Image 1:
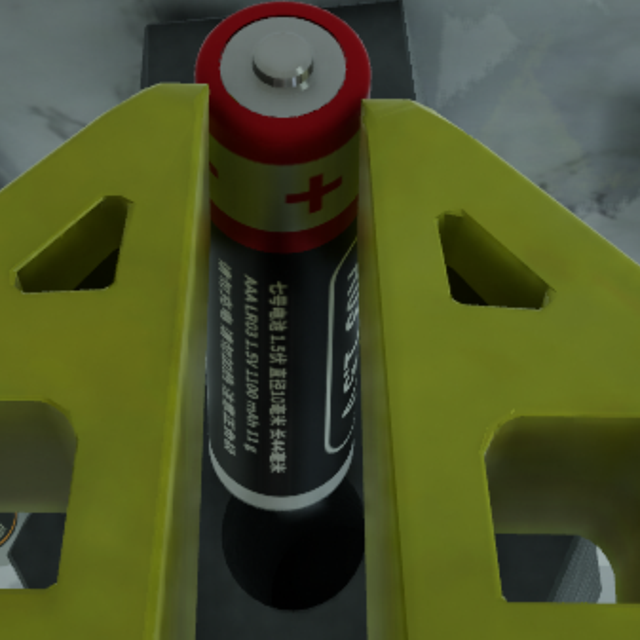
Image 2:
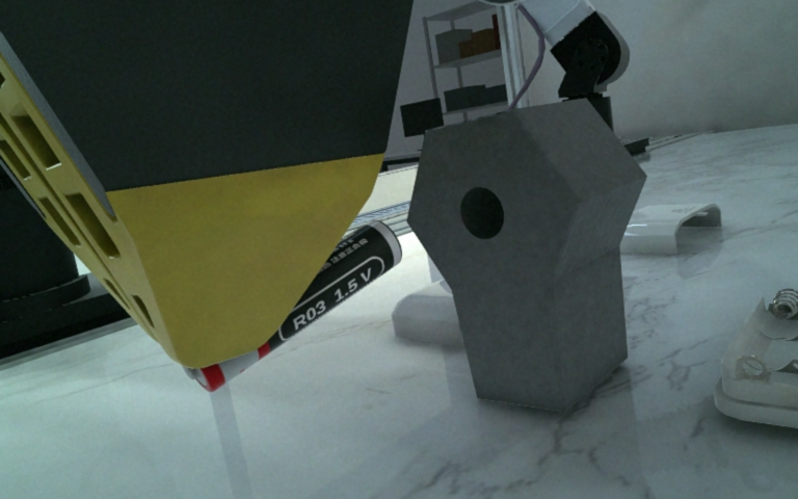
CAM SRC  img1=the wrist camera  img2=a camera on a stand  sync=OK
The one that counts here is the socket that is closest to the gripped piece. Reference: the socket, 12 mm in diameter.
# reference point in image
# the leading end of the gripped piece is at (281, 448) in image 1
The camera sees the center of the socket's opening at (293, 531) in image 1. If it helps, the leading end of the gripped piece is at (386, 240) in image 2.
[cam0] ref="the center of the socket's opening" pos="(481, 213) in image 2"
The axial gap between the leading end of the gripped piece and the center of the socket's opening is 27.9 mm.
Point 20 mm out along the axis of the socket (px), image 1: (255, 473)
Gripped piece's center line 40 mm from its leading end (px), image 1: (282, 102)
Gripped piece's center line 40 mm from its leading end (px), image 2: (212, 355)
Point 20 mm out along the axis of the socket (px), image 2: (424, 232)
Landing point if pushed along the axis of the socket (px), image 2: (470, 213)
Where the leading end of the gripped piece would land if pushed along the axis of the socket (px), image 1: (332, 533)
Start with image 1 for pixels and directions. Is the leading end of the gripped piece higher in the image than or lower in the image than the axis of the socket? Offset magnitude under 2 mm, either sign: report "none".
none
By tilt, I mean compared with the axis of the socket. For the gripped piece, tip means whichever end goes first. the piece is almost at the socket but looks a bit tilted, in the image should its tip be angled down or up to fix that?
its tip should be angled up.
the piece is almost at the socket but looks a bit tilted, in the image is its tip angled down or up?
its tip is angled down.
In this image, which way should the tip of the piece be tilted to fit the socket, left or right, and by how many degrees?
Right, 8 degrees
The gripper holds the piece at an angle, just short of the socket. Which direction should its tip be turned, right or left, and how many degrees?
Right, 8 degrees
